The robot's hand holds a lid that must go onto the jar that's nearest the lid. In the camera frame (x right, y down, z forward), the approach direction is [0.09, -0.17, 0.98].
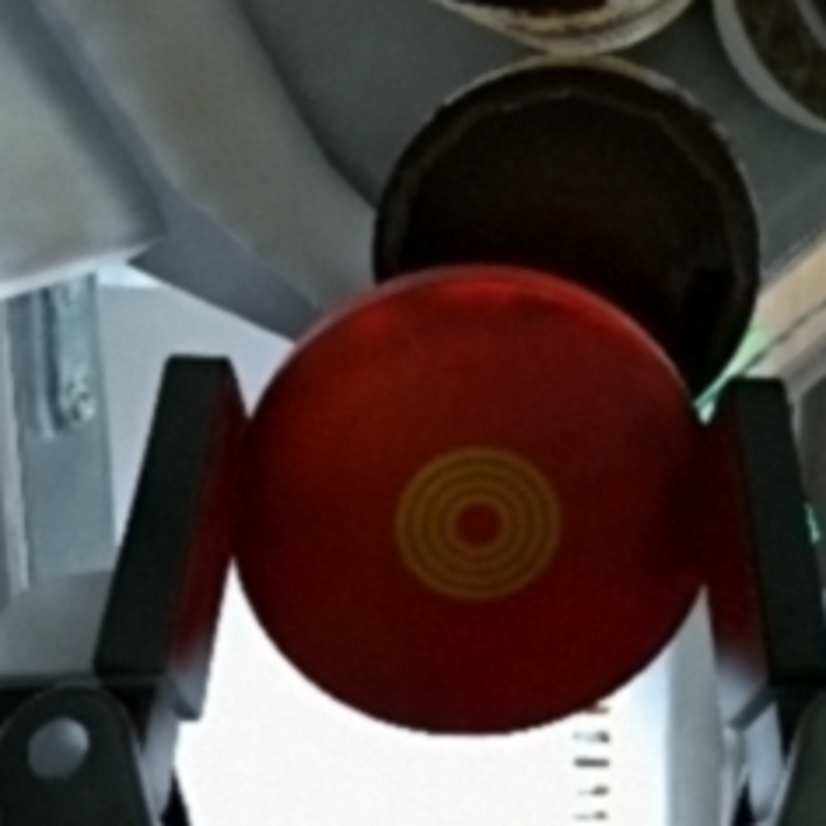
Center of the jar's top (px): (559, 271)
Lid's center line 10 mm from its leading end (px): (478, 521)
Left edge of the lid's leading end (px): (241, 499)
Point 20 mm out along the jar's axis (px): (547, 292)
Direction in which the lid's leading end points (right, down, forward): [-0.08, -0.21, 0.97]
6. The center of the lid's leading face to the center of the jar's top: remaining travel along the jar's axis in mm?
Unclear from nearly end-on: roughly 14 to 31 mm. A look from the side would help.
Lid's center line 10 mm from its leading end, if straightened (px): (465, 518)
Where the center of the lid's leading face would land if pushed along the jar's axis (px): (501, 437)
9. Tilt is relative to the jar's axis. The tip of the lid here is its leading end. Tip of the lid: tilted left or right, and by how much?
Left by 9.9°
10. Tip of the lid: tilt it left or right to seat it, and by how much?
Right by 9.9°
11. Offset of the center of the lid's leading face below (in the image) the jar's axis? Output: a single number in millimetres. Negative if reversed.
27
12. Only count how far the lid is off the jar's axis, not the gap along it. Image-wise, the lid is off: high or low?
Low
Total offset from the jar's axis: 29 mm
